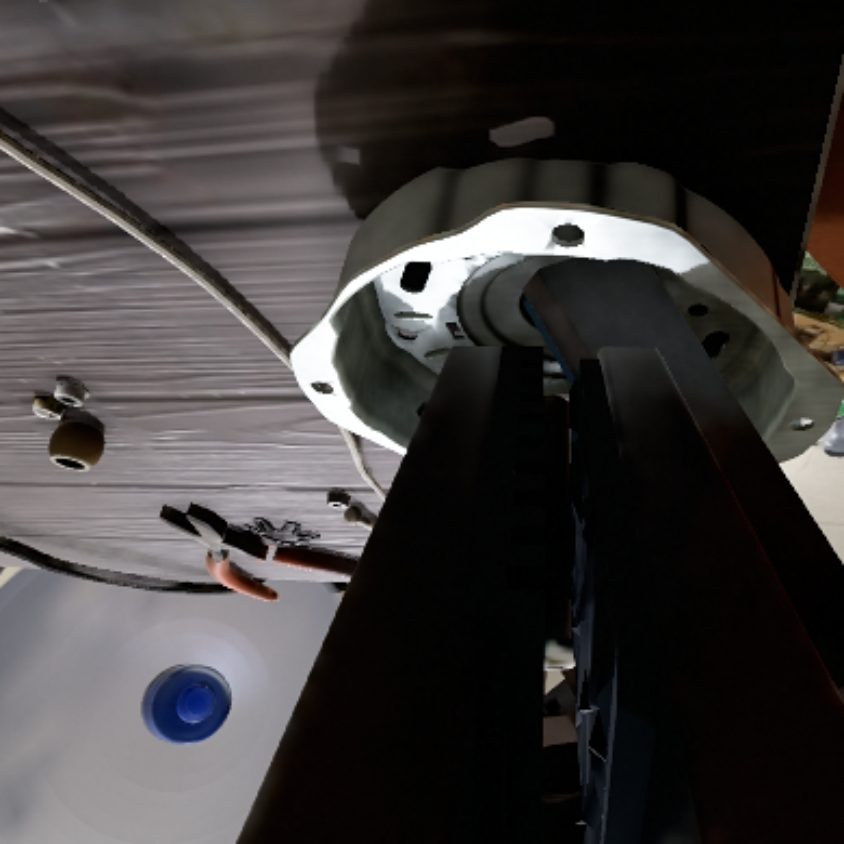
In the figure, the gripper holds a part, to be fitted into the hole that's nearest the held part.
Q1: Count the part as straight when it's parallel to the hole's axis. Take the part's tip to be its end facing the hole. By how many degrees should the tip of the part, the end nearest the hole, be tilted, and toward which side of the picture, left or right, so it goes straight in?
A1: 4.6° to the right
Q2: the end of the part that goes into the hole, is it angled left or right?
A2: left
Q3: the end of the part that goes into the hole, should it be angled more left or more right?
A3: right
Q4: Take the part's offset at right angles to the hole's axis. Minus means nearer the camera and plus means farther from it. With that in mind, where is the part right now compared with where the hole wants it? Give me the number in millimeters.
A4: -1.9 mm
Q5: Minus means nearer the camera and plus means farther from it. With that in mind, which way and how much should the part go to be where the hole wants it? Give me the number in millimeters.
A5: +1.9 mm
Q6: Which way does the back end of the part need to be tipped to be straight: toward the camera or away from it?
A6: The back end needs to be tipped toward the camera.
